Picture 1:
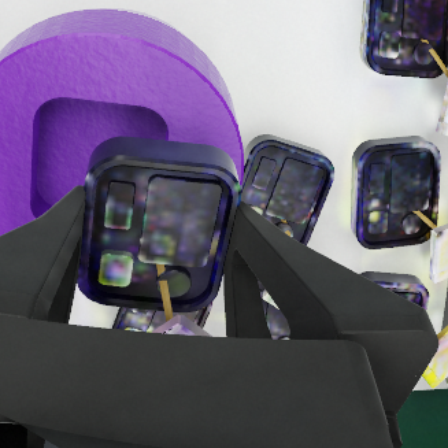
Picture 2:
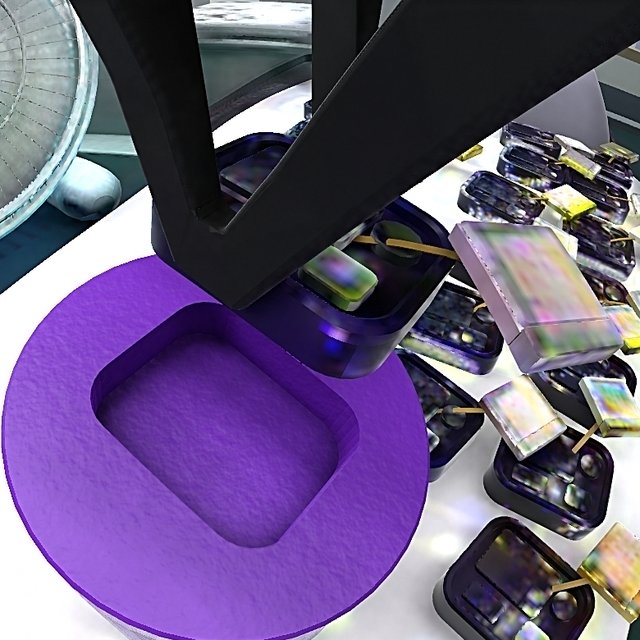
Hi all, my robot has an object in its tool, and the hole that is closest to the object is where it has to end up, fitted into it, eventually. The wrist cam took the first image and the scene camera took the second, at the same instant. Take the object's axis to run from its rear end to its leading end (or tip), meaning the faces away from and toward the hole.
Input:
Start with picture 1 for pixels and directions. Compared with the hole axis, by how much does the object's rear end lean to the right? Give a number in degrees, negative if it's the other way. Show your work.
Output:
Leading end at [155, 216]
20 mm back along its center line: [155, 259]
If it were straight, that would be at [153, 262]
The difference has a component of 1.1 px to the right
At about 3.95 px/mm, that's 1.1 / 3.95 = 0.3 mm
Its rear end leans asin(0.3 / 20) = 1° that way, so its leading end points to the left
Final answer: 1
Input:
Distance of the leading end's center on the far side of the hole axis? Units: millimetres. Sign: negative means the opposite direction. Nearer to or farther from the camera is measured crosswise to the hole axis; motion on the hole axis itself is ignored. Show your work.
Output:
Picture 1: leading end at [155, 216], hole at [96, 172]
Picture 2: leading end at [297, 260], hole at [229, 411]
Let g be the gap along the axis, d the offset away from picture 1's camera, and s the offset to the right in picture 1
s ≈ 19.0 mm
In picture 1 it looks 9.3 mm out along the axis: 0.54 g + 0.84 d - 0.07 s = 9.3
In picture 2 it looks 30.9 mm out along the axis: 0.49 g - 0.32 d + 0.81 s = 30.9
Solving: g = 28.1 mm, d = -5.4 mm
Final answer: -5.4
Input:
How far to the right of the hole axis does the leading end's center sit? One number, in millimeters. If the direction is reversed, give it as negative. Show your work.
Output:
Leading end at [155, 216], hole at [96, 172]
Gap along the axis ≈ 28.1 mm
Pushed straight in, it lands at [156, 164]
Its miss has a component of 59.1 px to the right
Scale that way ≈ 3.11 px/mm
Offset = 59.1 / 3.11 = 19.0 mm
Final answer: 19.0
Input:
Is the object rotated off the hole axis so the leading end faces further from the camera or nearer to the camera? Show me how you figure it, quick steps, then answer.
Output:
Leading end at [155, 216]
20 mm back along its center line: [155, 259]
If it were straight, that would be at [153, 262]
The difference has a component of 3.7 px nearer to the camera
At about 2.98 px/mm, that's 3.7 / 2.98 = 1.2 mm
Its rear end leans asin(1.2 / 20) = 3° that way, so its leading end points further from the camera
Final answer: further
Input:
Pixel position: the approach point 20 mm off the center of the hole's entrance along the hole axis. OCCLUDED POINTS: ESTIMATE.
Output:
[89, 208]
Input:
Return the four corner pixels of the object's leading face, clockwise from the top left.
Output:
[91, 130], [241, 146], [209, 289], [78, 276]
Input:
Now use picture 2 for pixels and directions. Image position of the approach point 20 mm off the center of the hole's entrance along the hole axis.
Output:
[249, 359]
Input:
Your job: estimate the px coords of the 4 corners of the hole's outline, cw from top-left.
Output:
[70, 393], [207, 288], [375, 426], [257, 569]
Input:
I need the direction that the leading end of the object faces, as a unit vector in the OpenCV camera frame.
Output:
[-0.14, 0.53, 0.84]
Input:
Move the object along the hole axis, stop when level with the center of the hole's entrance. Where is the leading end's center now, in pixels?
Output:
[263, 344]
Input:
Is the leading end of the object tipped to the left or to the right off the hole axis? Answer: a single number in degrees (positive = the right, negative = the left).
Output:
3
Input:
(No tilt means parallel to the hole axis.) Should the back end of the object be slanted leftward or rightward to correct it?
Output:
It should be slanted rightward.
